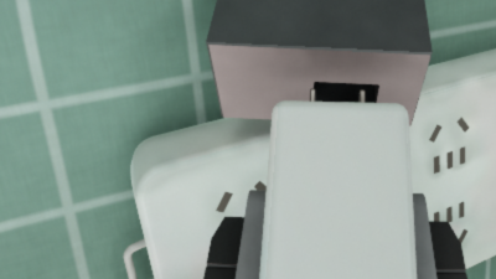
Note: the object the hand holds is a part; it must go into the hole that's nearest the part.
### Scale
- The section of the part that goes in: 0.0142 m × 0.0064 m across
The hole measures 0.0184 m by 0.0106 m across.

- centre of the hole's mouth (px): (345,94)
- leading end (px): (337,93)
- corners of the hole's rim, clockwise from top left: (313,81), (379,84), (375,107), (313,104)
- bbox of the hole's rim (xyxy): [313, 81, 379, 107]
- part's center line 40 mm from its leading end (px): (335,257)
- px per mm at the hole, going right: 3.5
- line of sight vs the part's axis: 67°
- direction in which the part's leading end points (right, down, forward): [0.02, -0.90, 0.44]
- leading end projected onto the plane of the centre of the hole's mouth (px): (337,71)
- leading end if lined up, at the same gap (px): (345,116)

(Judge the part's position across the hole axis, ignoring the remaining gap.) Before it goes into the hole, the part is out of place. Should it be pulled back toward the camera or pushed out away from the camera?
Pushed out

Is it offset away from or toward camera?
Toward

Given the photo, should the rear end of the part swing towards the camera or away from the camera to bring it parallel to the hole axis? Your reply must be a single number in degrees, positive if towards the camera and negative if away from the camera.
+15

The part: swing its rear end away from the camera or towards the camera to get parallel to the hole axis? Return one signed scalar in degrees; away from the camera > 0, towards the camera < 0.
-15
